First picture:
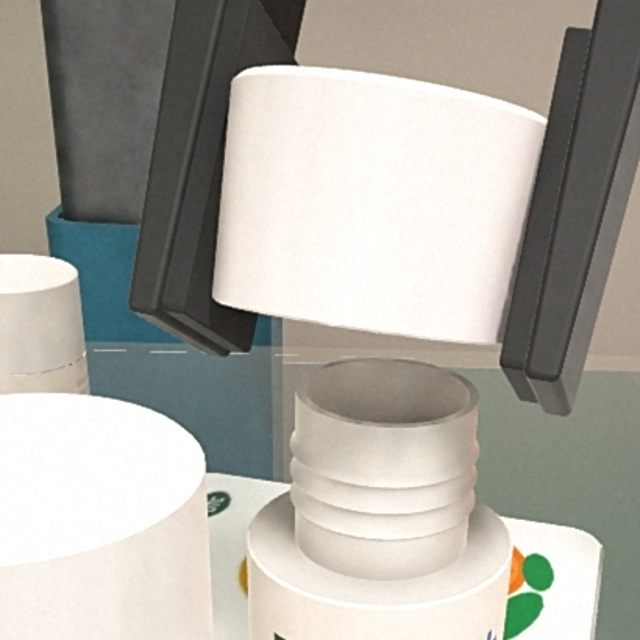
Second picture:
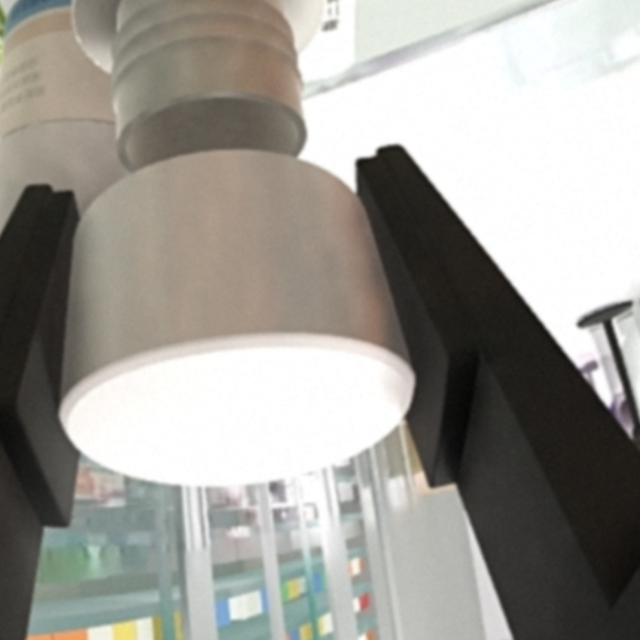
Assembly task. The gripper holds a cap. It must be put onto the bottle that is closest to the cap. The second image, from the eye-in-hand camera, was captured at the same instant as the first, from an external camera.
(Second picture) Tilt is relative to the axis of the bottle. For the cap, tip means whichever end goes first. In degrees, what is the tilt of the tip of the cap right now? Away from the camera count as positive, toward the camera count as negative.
+16°

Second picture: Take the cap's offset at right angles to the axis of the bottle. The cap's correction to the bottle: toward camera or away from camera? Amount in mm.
Toward camera, 8 mm.

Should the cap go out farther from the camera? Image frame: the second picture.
No

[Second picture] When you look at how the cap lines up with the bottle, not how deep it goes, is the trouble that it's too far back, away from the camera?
Yes
